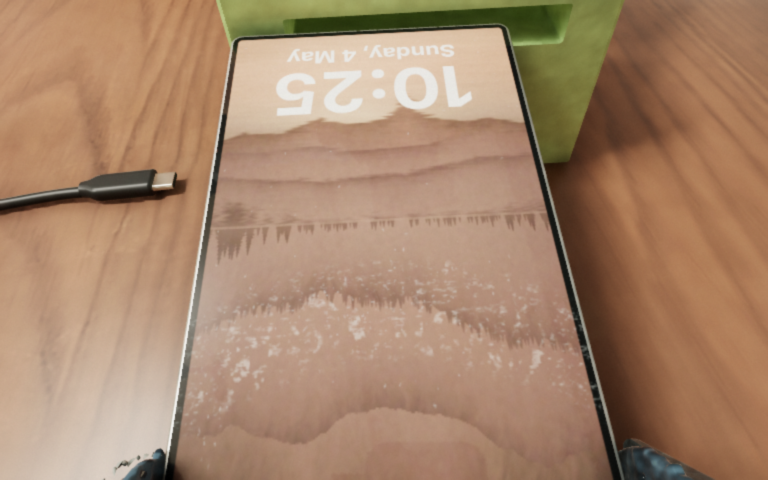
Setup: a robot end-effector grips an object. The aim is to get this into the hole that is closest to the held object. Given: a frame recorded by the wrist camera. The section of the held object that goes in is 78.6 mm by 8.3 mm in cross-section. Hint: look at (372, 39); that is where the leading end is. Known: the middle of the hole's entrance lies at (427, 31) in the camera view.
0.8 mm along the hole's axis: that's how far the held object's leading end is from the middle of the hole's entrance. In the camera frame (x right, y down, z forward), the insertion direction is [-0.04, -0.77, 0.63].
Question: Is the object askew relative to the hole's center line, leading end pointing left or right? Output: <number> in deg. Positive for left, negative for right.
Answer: -2
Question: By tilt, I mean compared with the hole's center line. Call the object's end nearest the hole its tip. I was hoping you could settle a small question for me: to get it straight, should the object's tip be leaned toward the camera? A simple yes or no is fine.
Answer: No
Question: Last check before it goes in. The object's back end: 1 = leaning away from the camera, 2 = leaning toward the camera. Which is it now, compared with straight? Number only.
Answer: 1
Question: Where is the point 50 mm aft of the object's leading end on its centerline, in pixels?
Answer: (376, 179)
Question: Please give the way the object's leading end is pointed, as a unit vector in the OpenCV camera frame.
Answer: [-0.03, -0.87, 0.48]
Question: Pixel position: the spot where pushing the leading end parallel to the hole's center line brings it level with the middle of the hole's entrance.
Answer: (372, 38)
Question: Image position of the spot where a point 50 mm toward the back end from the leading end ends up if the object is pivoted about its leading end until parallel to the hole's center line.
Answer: (378, 152)
